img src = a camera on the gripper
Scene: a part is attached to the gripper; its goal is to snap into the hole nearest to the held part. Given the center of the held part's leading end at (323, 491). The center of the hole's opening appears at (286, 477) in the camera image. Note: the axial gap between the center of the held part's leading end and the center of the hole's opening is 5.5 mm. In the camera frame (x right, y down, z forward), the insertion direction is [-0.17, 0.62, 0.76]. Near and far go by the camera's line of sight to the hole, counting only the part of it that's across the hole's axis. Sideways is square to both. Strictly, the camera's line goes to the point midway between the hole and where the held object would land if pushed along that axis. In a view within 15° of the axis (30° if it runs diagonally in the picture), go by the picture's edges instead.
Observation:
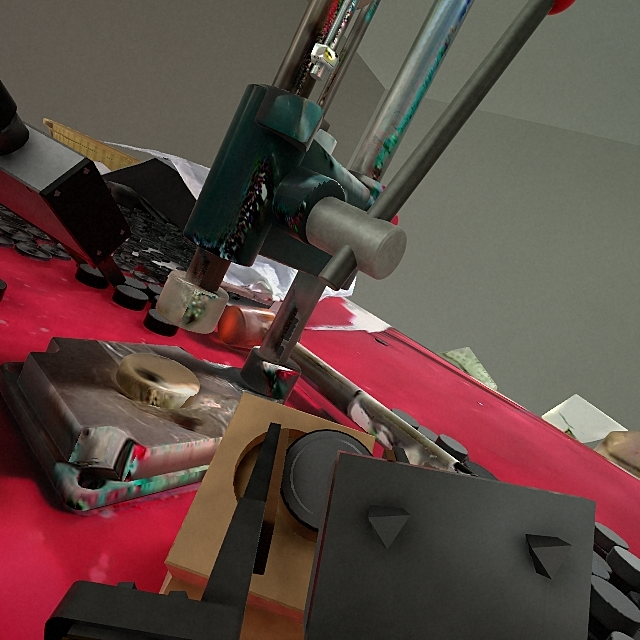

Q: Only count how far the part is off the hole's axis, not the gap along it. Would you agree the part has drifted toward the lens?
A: Yes
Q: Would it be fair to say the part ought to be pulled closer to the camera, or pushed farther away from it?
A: pushed
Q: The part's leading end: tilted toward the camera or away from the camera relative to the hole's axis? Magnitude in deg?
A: toward, 1 degree
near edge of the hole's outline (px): (262, 529)
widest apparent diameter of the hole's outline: 107 px
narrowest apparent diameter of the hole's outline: 104 px
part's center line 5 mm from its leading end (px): (326, 486)
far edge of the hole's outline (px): (307, 433)
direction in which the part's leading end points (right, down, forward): [-0.16, 0.64, 0.75]
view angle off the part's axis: 21 degrees
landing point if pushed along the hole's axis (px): (321, 496)
